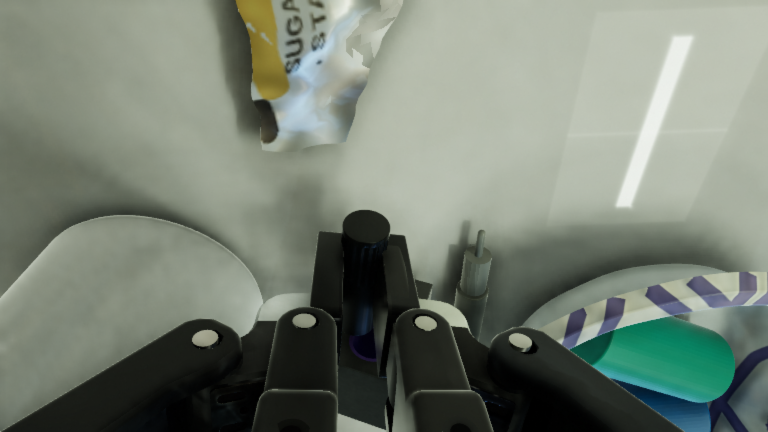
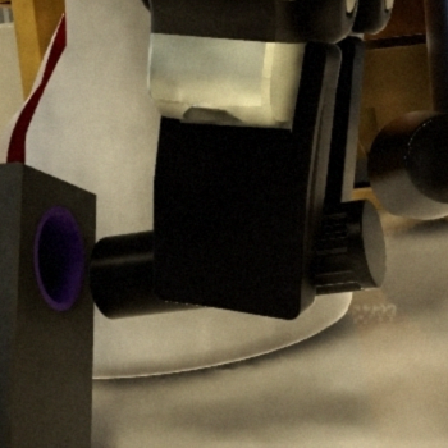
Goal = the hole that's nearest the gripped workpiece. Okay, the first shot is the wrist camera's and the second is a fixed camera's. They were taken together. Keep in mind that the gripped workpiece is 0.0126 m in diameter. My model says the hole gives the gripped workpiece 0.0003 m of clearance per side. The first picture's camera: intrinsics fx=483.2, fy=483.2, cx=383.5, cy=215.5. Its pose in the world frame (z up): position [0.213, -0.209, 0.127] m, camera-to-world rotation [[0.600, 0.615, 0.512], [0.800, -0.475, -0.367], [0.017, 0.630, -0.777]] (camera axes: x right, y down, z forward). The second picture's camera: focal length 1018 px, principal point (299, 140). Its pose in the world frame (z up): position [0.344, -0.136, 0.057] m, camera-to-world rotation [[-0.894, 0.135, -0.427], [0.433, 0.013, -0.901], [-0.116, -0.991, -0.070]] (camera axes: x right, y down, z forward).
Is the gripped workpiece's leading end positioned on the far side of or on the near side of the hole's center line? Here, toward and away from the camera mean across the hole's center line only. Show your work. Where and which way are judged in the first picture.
The first picture: leading end at (355, 319), hole at (373, 340)
The second picture: leading end at (109, 278), hole at (60, 257)
Let g be the gap along the axis, d the offset away from the first picture's camera, and s the offset to the right in the first picture
s ≈ -5.8 mm
In the first picture it looks 6.3 mm out along the axis: 0.6 g + 0.8 d + 0.02 s = 6.3
In the second picture it looks 7.1 mm out along the axis: 0.88 g + 0.07 d - 0.46 s = 7.1
Solving: g = 4.7 mm, d = 4.5 mm
Answer: far side
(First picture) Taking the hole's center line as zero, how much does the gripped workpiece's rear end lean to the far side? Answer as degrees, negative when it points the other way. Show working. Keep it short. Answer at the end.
Leading end at (355, 319)
30 mm back along its center line: (363, 256)
If it were straight, that would be at (357, 250)
The difference has a component of 5.0 px to the near side
At about 2.48 px/mm, that's 5.0 / 2.48 = 2.0 mm
Its rear end leans asin(2.0 / 30) = 4° that way, so its leading end points to the far side
Answer: -4
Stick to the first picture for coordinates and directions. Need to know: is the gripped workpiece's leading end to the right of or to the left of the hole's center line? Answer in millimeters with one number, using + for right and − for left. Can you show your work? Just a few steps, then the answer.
Leading end at (355, 319), hole at (373, 340)
Gap along the axis ≈ 4.6 mm
Pushed straight in, it lands at (355, 328)
Its miss has a component of 18.0 px left
Scale that way ≈ 3.11 px/mm
Offset = 18.0 / 3.11 = 5.8 mm
Answer: -5.8
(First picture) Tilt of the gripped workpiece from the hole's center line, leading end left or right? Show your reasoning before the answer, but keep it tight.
Leading end at (355, 319)
30 mm back along its center line: (363, 256)
If it were straight, that would be at (357, 250)
The difference has a component of 6.2 px right
At about 3.59 px/mm, that's 6.2 / 3.59 = 1.7 mm
Its rear end leans asin(1.7 / 30) = 3° that way, so its leading end points left
Answer: left
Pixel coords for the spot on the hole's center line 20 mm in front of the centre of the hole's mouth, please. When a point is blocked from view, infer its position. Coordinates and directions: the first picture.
(375, 298)
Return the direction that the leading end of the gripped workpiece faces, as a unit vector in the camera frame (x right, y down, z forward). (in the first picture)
[-0.11, 0.73, 0.68]
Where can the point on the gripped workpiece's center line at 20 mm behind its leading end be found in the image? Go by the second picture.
(230, 262)
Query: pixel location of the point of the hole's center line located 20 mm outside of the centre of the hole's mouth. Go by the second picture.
(187, 248)
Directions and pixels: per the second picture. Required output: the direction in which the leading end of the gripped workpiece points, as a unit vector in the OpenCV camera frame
[-0.94, 0.16, 0.30]
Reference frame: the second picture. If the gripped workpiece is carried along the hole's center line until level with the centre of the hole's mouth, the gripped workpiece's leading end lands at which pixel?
(81, 280)
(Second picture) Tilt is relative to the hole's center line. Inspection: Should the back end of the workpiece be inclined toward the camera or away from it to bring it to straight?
The back end should be inclined 4° away from the camera.
